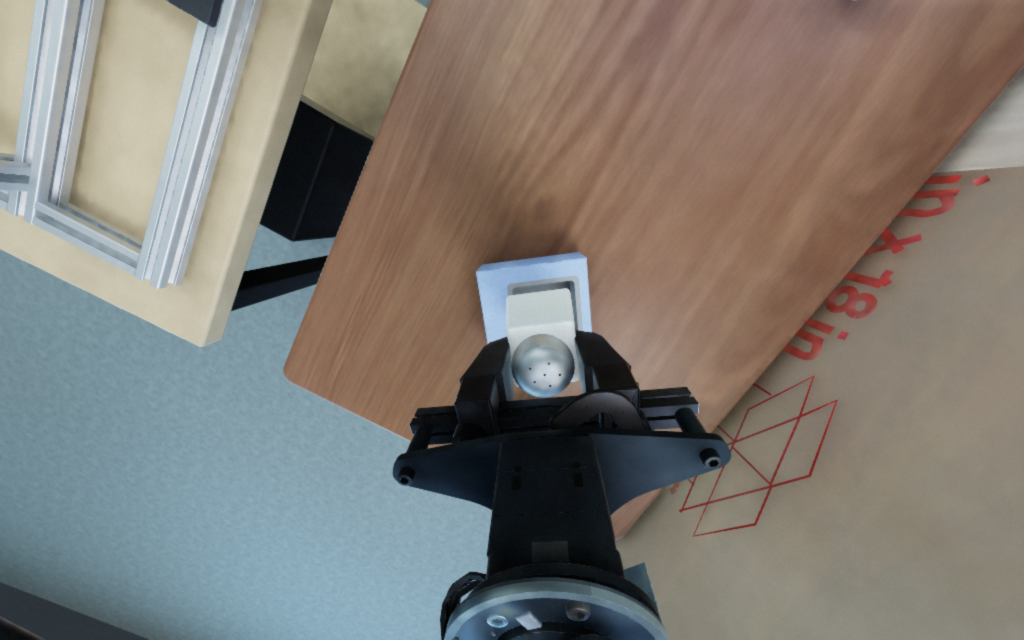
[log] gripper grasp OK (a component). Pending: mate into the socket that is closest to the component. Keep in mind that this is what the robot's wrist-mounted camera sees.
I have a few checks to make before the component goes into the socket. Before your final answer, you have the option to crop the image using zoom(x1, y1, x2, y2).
zoom(470, 230, 630, 390)
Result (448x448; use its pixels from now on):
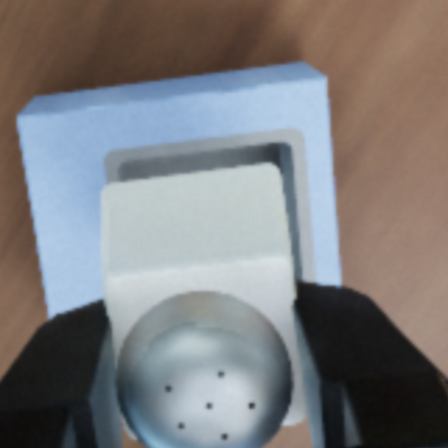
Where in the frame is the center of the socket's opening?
[212, 231]
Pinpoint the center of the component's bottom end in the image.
[198, 253]
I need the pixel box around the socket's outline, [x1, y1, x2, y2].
[116, 140, 304, 317]
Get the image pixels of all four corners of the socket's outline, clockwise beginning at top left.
[116, 162], [291, 140], [304, 298], [138, 317]
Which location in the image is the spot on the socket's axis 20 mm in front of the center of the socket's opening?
[217, 255]
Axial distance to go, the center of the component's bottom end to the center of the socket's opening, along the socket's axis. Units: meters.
0.030 m
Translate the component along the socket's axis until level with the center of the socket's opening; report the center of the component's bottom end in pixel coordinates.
[193, 217]
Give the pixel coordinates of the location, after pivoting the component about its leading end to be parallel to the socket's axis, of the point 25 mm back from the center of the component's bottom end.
[204, 292]
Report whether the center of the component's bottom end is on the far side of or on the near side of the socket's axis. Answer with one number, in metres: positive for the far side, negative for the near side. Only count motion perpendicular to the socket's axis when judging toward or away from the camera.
-0.004
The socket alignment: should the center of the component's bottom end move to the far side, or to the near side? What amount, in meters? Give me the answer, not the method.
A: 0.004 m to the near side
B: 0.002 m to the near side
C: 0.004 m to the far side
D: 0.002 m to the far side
C
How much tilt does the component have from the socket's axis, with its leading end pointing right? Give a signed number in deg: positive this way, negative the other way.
1
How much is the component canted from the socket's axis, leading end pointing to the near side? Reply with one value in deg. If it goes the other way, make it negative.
-1
